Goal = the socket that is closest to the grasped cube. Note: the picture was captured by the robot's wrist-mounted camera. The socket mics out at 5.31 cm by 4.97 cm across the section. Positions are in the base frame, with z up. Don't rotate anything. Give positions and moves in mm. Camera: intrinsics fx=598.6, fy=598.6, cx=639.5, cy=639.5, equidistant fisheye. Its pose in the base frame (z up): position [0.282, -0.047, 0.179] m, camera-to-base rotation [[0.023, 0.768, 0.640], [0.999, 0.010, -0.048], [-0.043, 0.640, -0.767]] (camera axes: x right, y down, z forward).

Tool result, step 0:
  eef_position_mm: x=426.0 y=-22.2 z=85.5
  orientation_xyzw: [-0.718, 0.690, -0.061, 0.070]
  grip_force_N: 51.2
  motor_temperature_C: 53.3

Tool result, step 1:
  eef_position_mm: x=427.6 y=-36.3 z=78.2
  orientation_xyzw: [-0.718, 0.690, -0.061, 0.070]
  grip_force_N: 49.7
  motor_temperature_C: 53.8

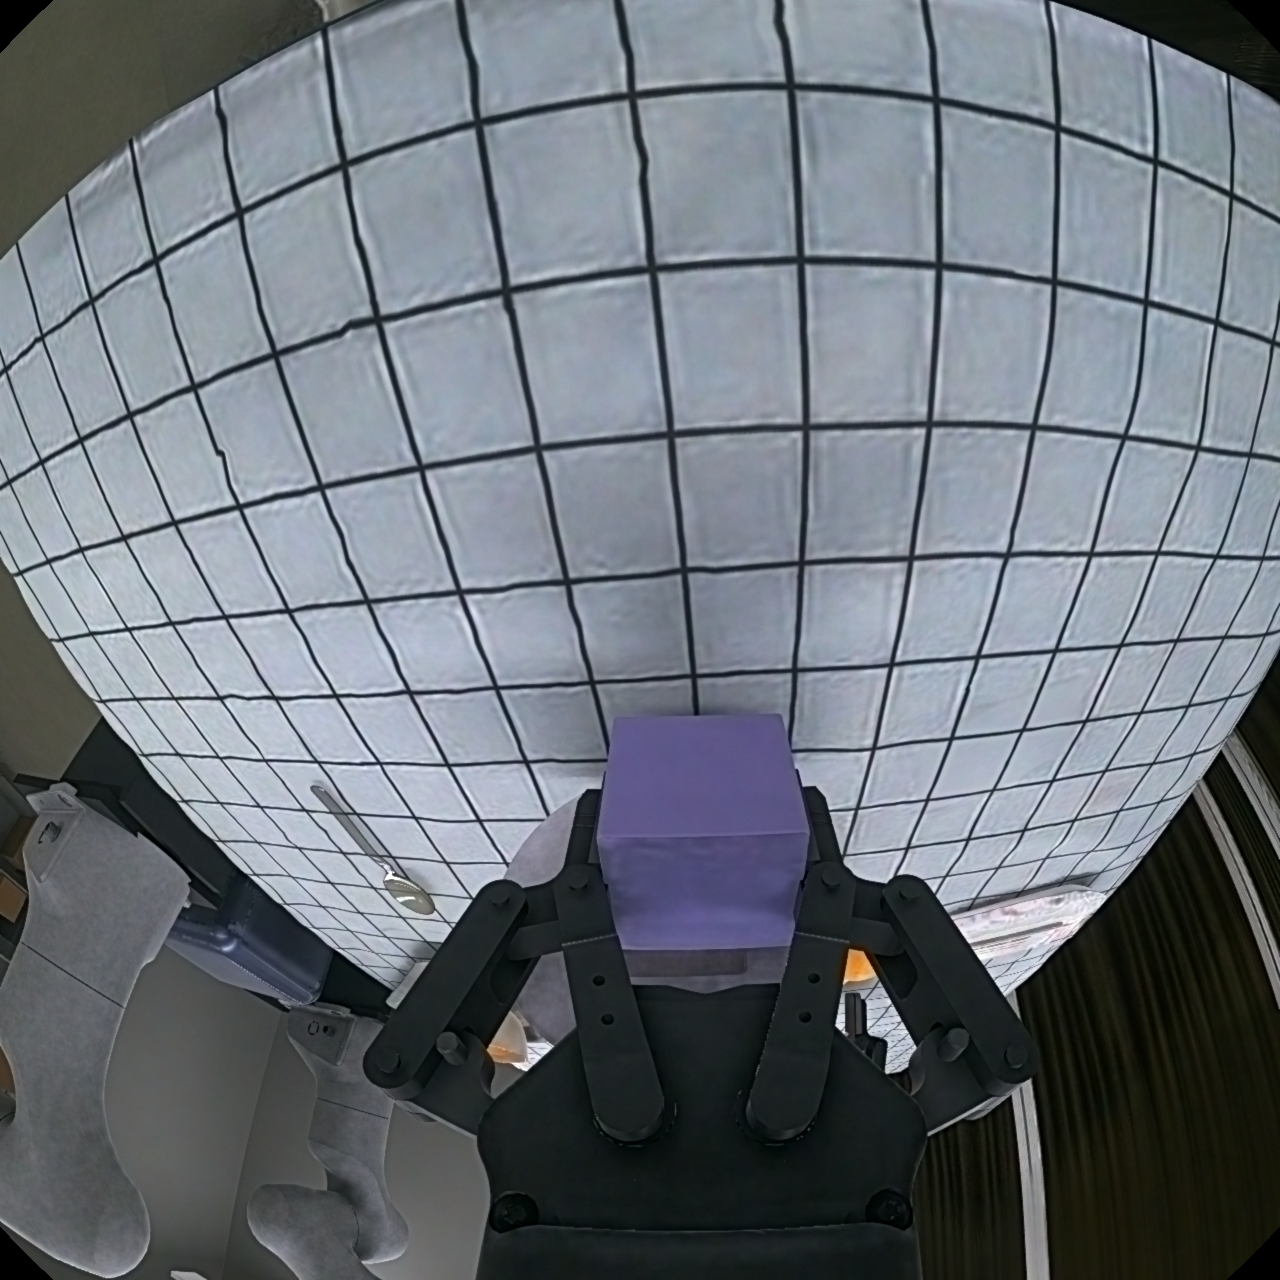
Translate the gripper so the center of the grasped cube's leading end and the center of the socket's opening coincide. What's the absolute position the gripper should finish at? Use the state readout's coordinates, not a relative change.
x=441.3 y=-48.6 z=78.3
